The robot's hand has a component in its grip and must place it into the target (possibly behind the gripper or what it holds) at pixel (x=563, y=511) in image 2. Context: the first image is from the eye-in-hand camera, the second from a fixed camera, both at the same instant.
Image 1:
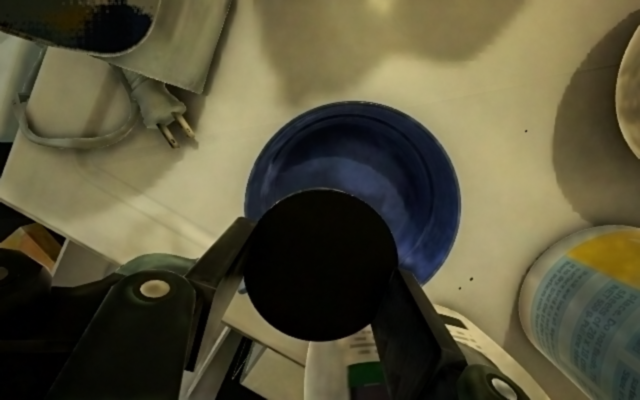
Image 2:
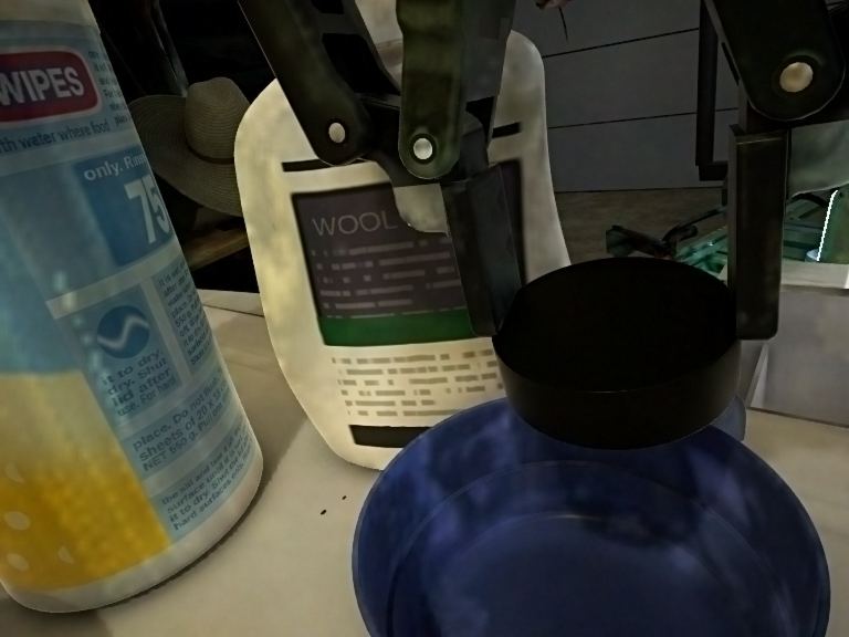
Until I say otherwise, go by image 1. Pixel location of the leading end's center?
(319, 254)

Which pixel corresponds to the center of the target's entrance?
(350, 215)

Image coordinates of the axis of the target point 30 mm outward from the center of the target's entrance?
(357, 235)

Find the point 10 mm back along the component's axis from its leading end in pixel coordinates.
(321, 263)

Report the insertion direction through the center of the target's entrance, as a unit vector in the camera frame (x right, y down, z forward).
[0.03, -0.20, 0.98]

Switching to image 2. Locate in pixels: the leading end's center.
(613, 368)

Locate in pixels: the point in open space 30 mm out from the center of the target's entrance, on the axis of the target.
(553, 411)

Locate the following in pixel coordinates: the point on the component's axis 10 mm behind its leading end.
(608, 331)

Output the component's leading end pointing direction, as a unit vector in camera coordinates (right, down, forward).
[0.27, 0.82, 0.51]

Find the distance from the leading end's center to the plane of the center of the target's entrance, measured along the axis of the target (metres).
0.036

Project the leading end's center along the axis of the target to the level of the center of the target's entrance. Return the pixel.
(618, 491)

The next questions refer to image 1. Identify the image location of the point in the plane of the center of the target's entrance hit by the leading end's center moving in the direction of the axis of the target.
(321, 225)

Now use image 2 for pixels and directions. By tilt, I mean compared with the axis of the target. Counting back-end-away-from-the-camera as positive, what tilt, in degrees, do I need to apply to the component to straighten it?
7 degrees

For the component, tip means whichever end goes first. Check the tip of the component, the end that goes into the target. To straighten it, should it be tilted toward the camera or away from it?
Toward the camera

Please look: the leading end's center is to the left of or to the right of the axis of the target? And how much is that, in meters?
0.013 m right

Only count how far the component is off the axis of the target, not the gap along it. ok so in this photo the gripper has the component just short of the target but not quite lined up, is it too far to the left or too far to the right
too far to the right

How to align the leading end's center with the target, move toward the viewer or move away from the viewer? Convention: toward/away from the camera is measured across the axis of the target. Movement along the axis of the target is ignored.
Toward

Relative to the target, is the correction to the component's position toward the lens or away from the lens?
Toward the lens

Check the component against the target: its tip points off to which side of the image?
Right

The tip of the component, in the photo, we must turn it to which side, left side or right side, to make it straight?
left
